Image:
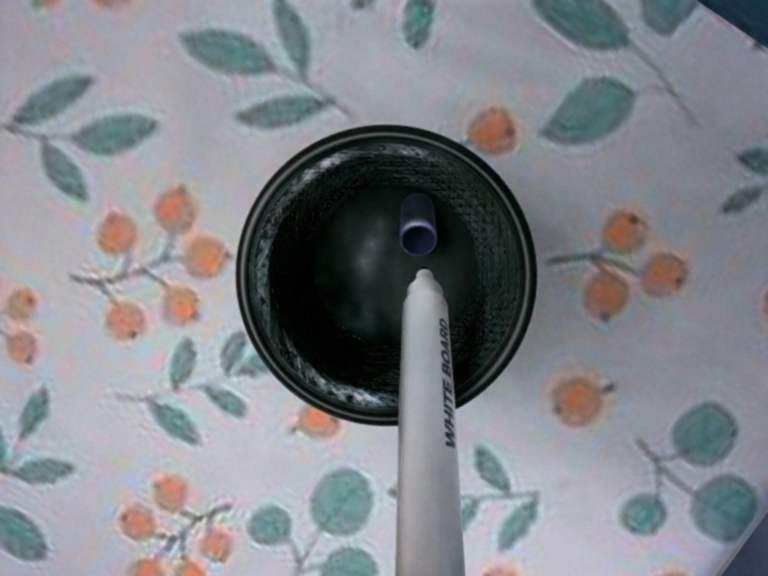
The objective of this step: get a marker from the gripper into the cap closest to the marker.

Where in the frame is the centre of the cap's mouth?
(418, 240)
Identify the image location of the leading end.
(424, 267)
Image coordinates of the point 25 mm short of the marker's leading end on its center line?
(425, 306)
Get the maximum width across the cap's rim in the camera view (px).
32
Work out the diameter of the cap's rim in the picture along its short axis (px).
27
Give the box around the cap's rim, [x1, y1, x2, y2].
[402, 226, 434, 254]
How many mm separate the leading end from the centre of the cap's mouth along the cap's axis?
23.0 mm
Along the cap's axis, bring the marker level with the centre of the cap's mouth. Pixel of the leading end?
(422, 236)
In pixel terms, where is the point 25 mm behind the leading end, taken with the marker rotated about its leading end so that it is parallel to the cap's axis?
(426, 308)
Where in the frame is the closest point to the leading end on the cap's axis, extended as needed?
(419, 271)
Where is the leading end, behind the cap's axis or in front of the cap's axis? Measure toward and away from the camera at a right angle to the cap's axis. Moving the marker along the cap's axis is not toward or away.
In front
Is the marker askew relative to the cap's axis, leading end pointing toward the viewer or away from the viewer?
Away
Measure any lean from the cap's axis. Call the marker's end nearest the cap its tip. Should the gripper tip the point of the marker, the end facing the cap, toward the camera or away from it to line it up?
Toward the camera
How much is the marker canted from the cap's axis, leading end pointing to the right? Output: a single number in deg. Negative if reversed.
+1
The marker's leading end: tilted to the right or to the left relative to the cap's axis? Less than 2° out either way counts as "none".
none
